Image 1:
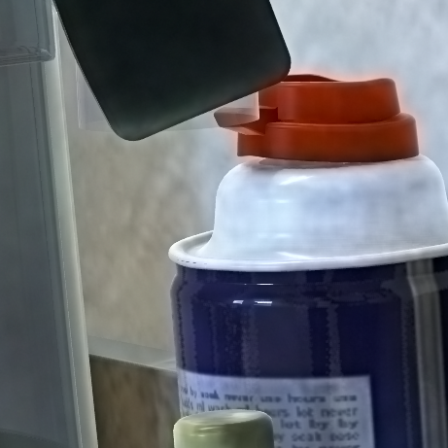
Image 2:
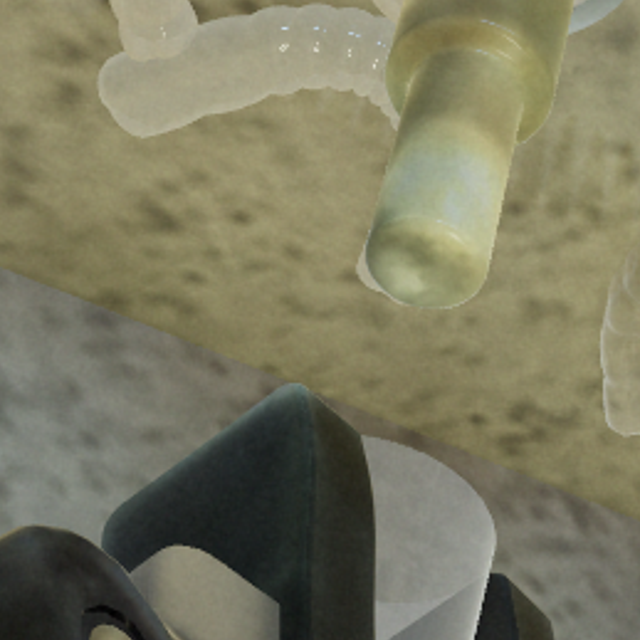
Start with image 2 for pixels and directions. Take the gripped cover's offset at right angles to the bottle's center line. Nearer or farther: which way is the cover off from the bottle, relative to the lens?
Nearer
